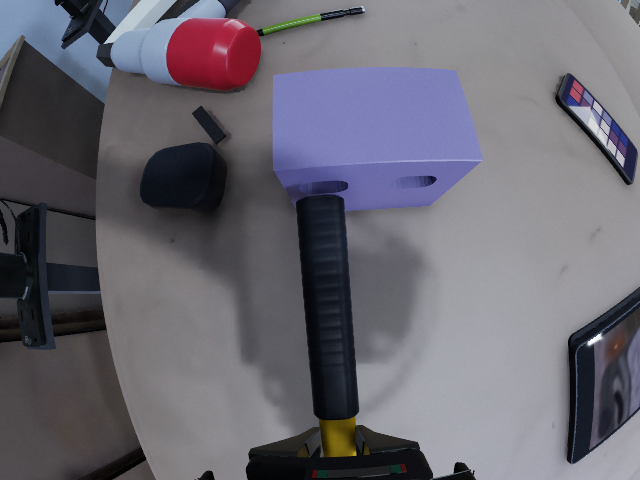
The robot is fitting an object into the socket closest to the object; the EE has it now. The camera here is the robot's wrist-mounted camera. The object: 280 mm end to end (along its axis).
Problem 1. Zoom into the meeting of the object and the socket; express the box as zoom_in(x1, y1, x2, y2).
zoom_in(200, 150, 420, 370)
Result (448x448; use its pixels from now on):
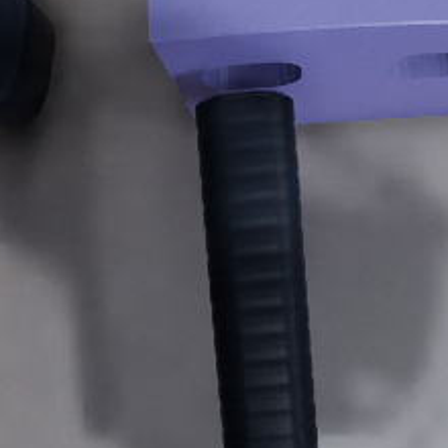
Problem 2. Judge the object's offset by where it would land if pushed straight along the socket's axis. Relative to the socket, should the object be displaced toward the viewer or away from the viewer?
Away from the viewer
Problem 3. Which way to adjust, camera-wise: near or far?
Far.
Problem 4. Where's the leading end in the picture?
(243, 99)
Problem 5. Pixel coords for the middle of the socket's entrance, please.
(253, 76)
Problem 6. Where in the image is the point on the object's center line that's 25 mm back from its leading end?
(250, 183)
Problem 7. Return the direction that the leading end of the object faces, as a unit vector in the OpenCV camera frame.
[-0.08, -0.99, 0.11]
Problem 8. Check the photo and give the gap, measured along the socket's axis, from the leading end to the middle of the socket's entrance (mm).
8
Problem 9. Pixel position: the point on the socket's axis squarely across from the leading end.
(255, 101)
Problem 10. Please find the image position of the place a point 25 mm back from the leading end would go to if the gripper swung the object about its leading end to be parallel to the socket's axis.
(249, 183)
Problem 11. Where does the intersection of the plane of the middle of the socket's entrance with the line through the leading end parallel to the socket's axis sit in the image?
(241, 74)
